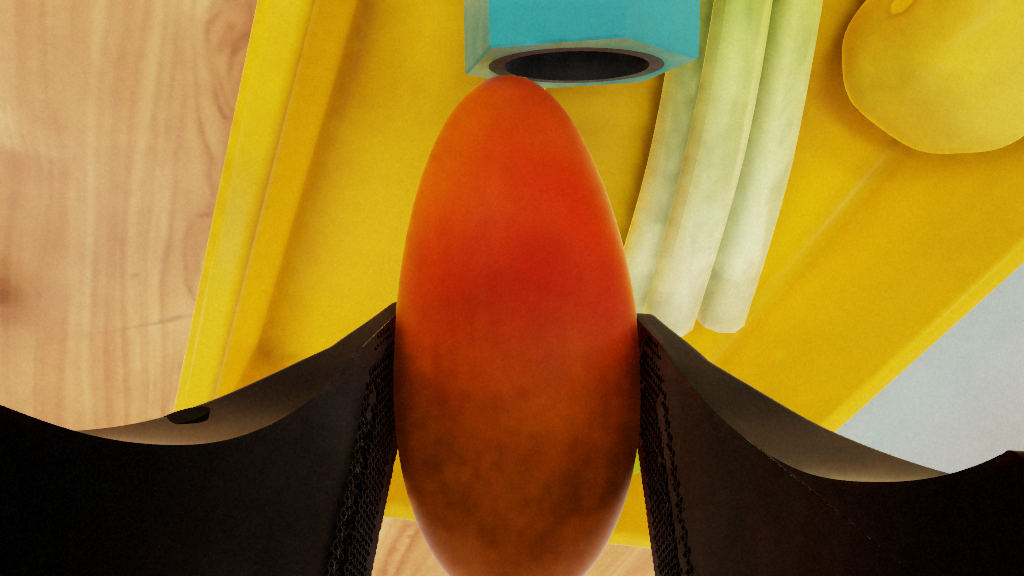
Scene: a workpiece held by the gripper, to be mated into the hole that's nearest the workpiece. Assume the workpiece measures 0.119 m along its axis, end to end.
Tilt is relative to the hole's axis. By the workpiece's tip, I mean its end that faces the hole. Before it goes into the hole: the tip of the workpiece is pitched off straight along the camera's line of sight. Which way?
Away from the lens

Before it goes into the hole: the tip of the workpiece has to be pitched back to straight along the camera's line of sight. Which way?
Toward the lens

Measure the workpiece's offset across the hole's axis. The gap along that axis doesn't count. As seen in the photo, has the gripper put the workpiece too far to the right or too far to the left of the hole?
It has put it too far to the left.

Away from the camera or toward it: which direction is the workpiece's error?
Toward the camera.
